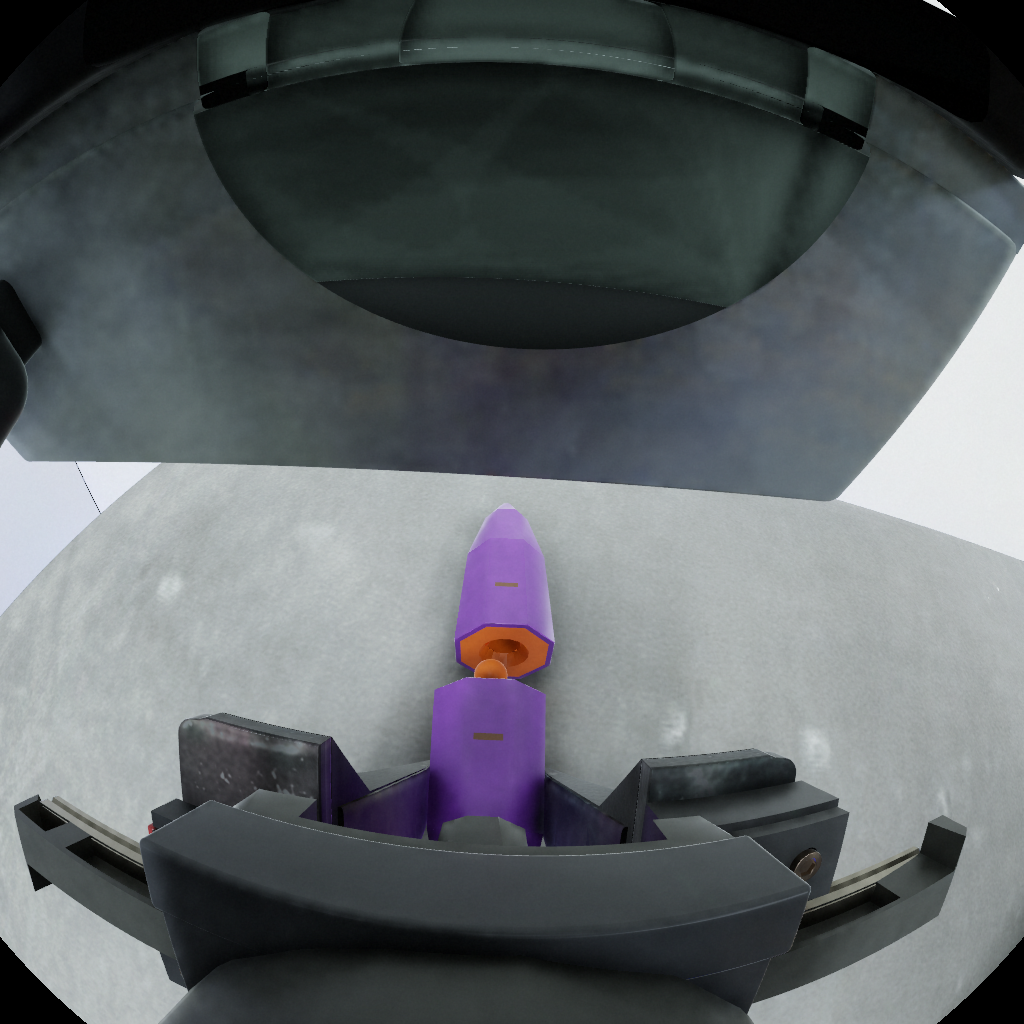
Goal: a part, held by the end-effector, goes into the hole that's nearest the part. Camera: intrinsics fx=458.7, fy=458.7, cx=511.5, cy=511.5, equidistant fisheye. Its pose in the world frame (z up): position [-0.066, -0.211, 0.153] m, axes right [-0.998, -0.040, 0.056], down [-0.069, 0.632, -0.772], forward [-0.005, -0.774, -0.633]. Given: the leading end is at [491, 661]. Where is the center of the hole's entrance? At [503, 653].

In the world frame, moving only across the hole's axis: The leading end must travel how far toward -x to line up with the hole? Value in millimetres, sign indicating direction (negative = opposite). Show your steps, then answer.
Move to the right ≈ 4.2 mm, along [-1.00, -0.04, 0.02]
Move further from the camera ≈ 3.1 mm, along [-0.02, 0.02, -1.00]
x: 4.2 × -1.0 + 3.1 × -0.02 = -4.3 mm
Answer: +4.3

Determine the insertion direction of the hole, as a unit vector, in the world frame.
[0.04, -1.00, -0.02]

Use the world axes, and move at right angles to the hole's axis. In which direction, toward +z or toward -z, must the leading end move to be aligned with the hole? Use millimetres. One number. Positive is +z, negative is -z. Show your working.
Move to the right ≈ 4.2 mm, along [-1.00, -0.04, 0.02]
Move further from the camera ≈ 3.1 mm, along [-0.02, 0.02, -1.00]
z: 4.2 × 0.02 + 3.1 × -1.0 = -3.0 mm
Answer: -3.0

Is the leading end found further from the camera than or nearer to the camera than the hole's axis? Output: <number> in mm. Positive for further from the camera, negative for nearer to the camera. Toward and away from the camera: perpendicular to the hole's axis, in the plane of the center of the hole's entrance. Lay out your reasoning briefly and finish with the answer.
Leading end at [491, 661], hole at [503, 653]
Gap along the axis ≈ 5.4 mm
Pushed straight in, it lands at [491, 648]
Its miss has a component of 5.0 px nearer to the camera
Scale that way ≈ 1.62 px/mm
Offset = 5.0 / 1.62 = 3.1 mm
Answer: -3.1

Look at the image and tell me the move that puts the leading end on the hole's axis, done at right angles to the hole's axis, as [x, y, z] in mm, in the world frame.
[-4.3, -0.1, -3.0]

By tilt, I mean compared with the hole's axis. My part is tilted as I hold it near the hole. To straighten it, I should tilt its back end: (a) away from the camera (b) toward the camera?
b

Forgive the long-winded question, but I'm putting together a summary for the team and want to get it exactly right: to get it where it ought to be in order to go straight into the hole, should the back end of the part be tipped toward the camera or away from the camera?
Toward

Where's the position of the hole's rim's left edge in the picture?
[479, 652]

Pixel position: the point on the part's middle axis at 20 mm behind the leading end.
[489, 715]

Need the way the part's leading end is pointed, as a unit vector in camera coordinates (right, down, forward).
[0.01, -0.68, 0.74]

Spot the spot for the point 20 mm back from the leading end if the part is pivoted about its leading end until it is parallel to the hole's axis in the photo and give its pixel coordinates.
[489, 713]

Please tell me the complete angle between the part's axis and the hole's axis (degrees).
4
